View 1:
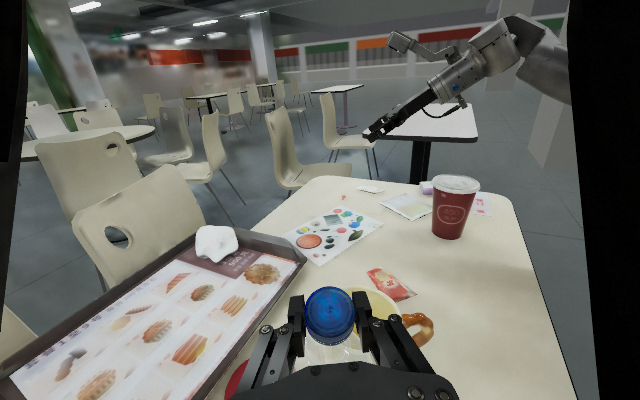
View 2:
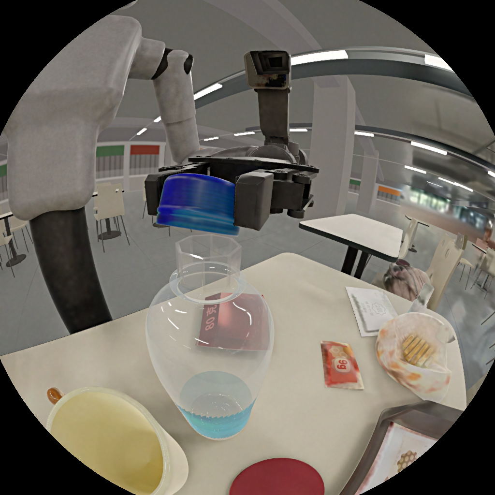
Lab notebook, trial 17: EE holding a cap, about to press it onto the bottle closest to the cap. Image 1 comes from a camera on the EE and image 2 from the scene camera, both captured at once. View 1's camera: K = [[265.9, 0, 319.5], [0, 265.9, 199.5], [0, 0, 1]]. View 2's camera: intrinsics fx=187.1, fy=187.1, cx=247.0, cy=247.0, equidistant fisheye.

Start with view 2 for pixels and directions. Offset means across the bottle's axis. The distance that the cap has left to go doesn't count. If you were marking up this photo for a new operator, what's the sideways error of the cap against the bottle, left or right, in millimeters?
Left, 4.1 mm
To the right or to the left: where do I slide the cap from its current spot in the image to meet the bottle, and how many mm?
To the right, 4.1 mm
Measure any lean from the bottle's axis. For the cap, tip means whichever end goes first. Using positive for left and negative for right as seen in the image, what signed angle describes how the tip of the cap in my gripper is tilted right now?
9°
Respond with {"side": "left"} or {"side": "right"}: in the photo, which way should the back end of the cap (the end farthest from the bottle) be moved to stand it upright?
{"side": "left"}
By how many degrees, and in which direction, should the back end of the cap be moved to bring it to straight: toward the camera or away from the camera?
17°, toward the camera
